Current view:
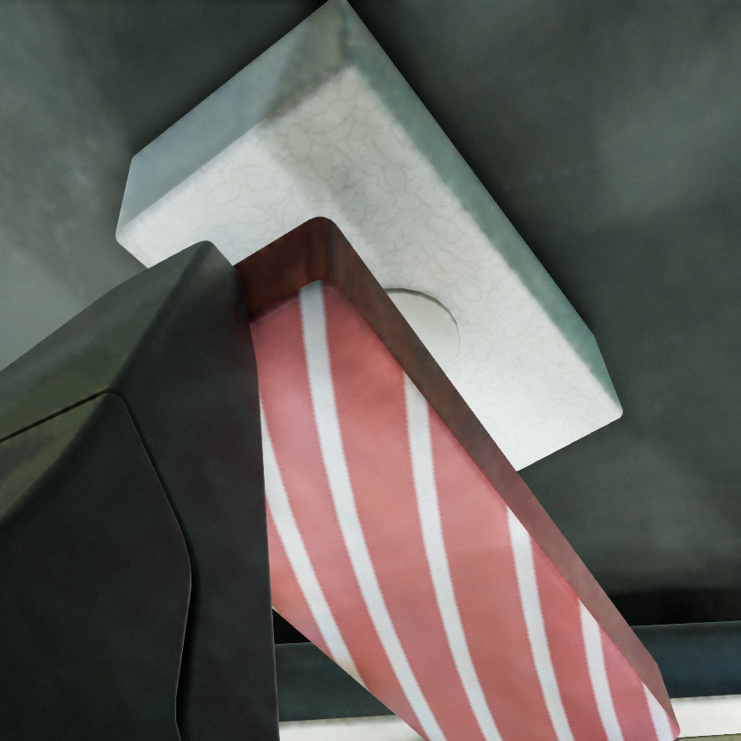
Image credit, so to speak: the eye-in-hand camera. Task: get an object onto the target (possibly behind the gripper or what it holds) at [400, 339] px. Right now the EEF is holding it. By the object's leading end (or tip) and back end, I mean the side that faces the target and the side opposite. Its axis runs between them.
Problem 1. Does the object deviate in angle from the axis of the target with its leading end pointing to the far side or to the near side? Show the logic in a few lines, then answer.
If it were straight, the object would be seen about 52° from end-on
It's seen about 47° from end-on
Its back end leans 52 - 47 = 5° to the near side, so its leading end points to the far side
Answer: Far side
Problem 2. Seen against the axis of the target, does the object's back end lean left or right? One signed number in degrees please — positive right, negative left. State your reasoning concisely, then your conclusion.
Leading end at [427, 539]
10 mm back along its center line: [438, 614]
If it were straight, that would be at [439, 619]
The difference has a component of 0.5 px left
At about 10.17 px/mm, that's 0.5 / 10.17 = 0.0 mm
Its back end leans asin(0.0 / 10) = 0° that way
Answer: 0
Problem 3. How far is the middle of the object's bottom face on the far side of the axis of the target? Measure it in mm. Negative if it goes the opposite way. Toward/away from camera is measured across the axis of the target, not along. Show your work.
Leading end at [427, 539], target at [400, 339]
Gap along the axis ≈ 37.9 mm
Pushed straight on, it lands at [394, 318]
Its miss has a component of 21.7 px to the near side
Scale that way ≈ 5.71 px/mm
Offset = 21.7 / 5.71 = 3.8 mm
Answer: -3.8
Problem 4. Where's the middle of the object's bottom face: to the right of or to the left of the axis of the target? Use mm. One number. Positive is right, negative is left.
-0.3
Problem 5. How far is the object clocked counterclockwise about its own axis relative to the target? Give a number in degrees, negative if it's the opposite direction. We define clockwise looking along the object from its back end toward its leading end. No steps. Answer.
-5
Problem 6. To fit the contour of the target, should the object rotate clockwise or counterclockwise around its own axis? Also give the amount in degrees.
Counterclockwise, 5°
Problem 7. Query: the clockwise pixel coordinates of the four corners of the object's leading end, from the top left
[83, 353], [325, 205], [660, 665], [486, 733]
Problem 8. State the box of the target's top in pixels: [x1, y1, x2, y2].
[106, 53, 629, 520]
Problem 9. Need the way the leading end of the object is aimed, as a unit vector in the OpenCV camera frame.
[-0.09, -0.65, 0.76]
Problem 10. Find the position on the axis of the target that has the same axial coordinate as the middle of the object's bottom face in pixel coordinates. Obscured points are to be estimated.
[433, 560]
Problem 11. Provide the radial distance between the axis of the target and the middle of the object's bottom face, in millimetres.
3.8 mm
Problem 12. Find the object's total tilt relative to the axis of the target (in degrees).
5°
